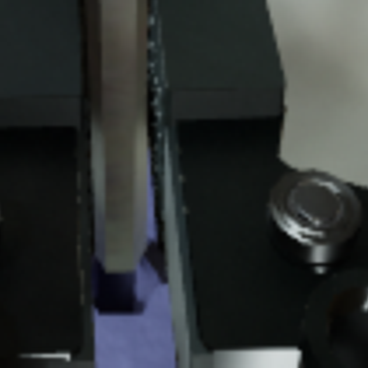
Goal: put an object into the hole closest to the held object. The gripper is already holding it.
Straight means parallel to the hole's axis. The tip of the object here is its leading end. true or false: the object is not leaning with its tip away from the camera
false
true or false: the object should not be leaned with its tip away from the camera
true
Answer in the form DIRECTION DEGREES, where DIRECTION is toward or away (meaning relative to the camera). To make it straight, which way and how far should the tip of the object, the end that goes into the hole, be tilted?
toward 4.0
